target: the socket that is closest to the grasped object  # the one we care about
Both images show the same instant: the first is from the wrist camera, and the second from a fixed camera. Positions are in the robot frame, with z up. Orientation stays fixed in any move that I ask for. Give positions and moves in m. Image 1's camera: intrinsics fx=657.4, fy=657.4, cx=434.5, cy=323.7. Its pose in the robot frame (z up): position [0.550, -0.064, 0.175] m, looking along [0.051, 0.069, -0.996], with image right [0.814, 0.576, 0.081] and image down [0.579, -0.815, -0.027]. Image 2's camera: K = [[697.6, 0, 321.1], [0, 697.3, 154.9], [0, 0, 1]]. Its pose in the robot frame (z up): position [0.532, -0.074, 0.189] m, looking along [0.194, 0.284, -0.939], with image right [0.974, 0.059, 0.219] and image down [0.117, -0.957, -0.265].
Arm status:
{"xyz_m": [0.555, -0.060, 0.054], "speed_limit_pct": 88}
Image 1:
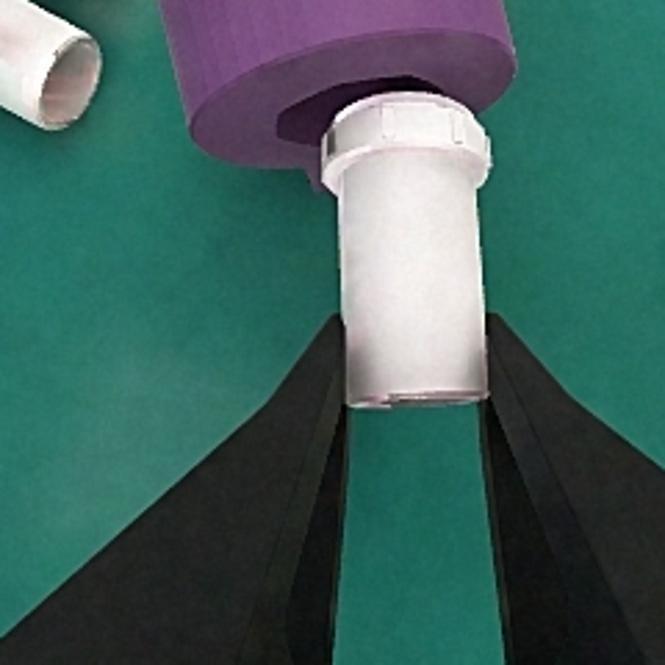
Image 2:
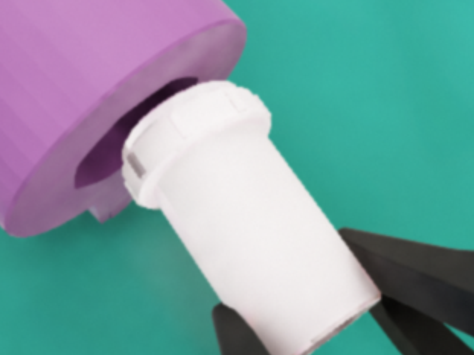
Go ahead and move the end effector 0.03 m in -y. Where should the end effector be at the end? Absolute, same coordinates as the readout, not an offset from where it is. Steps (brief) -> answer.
Now at [0.555, -0.060, 0.054]
Move by [0.000, -0.030, 0.000]
x: 0.555 + 0.000 = 0.555
y: -0.060 - 0.030 = -0.090
z: 0.054 + 0.000 = 0.054
Answer: [0.555, -0.090, 0.054]
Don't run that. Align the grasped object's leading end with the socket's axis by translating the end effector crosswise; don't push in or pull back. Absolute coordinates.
[0.550, -0.066, 0.054]
